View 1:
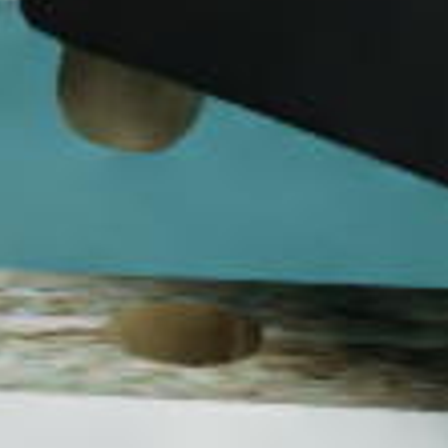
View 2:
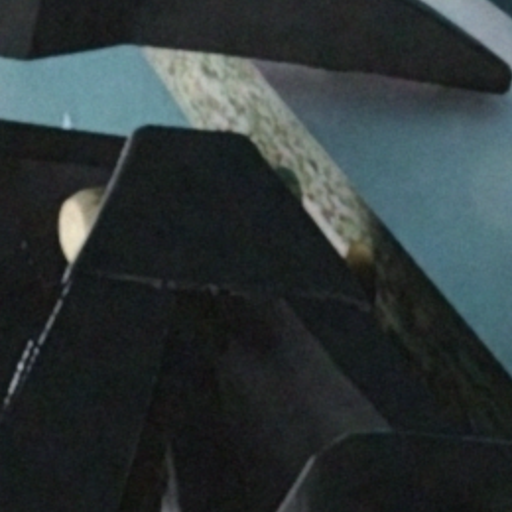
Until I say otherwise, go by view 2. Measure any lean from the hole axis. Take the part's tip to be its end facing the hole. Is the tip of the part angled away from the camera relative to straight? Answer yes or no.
yes
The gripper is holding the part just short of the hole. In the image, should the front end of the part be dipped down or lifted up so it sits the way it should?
down
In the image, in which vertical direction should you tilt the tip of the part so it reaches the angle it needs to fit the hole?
Down
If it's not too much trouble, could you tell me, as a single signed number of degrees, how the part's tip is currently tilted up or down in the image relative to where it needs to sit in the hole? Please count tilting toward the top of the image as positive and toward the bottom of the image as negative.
+9.5°
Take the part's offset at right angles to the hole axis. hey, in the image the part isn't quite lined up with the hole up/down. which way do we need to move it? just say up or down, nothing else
down
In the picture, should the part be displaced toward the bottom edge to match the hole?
Yes
